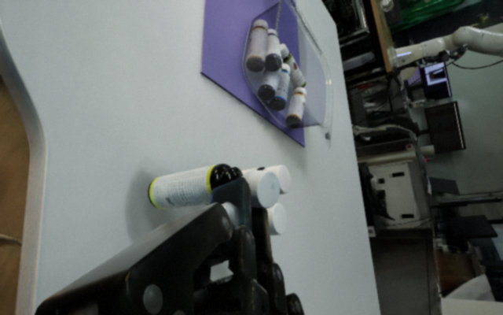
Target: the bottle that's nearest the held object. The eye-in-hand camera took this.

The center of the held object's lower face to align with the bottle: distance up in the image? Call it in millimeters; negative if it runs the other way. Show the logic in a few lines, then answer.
Leading end at (251, 188), bottle at (236, 180)
Gap along the axis ≈ 8.1 mm
Pushed straight on, it lands at (239, 189)
Its miss has a component of 10.2 px down in the image
Scale that way ≈ 1.67 px/mm
Offset = 10.2 / 1.67 = 6.1 mm
=> +6.1
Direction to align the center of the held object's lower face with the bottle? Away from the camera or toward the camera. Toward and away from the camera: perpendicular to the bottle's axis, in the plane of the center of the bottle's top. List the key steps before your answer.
Leading end at (251, 188), bottle at (236, 180)
Gap along the axis ≈ 8.1 mm
Pushed straight on, it lands at (239, 189)
Its miss has a component of 1.5 px away from the camera
Scale that way ≈ 0.96 px/mm
Offset = 1.5 / 0.96 = 1.6 mm
=> toward
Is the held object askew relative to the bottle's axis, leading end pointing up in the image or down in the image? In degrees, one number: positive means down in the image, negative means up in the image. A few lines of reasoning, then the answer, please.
Leading end at (251, 188)
10 mm back along its center line: (264, 189)
If it were straight, that would be at (265, 186)
The difference has a component of 3.0 px down in the image
At about 1.77 px/mm, that's 3.0 / 1.77 = 1.7 mm
Its tail end leans asin(1.7 / 10) = 10° that way, so its leading end points up in the image
=> -10
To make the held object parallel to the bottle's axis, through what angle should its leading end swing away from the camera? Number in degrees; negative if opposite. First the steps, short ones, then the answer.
If it were straight, the held object would be seen about 57° from end-on
It's seen about 48° from end-on
Its tail end leans 57 - 48 = 9° toward the camera, so its leading end points away from the camera
=> -9
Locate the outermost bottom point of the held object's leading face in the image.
(251, 206)
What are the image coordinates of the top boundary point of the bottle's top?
(234, 166)
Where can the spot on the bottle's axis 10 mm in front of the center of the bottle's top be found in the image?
(250, 177)
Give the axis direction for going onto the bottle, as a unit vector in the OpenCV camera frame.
[-0.83, 0.18, 0.53]
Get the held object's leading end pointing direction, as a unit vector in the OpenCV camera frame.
[-0.75, 0.01, 0.67]
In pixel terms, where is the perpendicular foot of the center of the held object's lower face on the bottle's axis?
(248, 178)
